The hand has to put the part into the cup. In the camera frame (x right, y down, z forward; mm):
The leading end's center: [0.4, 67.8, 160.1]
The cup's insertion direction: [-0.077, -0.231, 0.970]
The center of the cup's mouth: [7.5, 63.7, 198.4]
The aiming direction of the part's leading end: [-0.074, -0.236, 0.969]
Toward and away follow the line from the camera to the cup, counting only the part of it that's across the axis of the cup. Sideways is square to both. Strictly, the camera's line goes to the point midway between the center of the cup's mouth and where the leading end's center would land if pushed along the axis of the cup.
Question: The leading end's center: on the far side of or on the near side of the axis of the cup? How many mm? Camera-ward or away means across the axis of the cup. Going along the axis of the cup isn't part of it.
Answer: Near side, 6.4 mm

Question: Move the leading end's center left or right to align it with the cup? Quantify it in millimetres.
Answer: Right, 9.2 mm

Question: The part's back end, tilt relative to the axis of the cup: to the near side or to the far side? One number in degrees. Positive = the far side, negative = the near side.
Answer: 0.2
